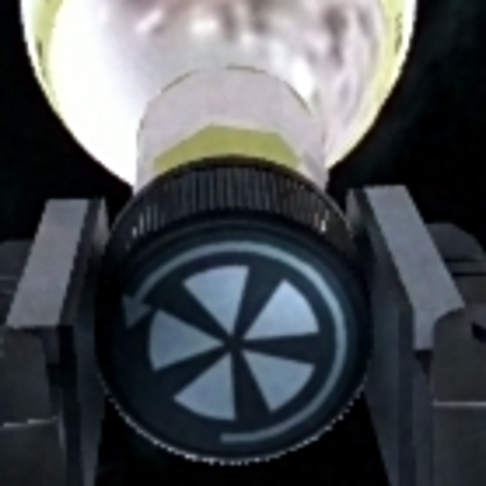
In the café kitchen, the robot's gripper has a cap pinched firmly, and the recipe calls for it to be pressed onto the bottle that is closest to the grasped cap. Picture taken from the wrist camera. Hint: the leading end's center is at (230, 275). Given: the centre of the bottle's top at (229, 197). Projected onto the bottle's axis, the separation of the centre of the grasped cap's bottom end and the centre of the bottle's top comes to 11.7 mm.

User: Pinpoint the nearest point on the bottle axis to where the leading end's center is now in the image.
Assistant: (232, 253)

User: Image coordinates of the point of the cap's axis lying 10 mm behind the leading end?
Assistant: (232, 315)

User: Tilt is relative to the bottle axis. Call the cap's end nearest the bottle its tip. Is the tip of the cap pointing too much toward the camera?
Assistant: No

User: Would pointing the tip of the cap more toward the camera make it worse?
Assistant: No

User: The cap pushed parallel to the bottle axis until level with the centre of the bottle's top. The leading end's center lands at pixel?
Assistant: (227, 218)

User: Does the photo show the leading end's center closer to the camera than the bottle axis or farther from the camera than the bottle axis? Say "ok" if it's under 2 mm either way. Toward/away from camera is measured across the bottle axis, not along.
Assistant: Farther

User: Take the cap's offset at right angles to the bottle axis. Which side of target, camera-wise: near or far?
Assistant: Far.
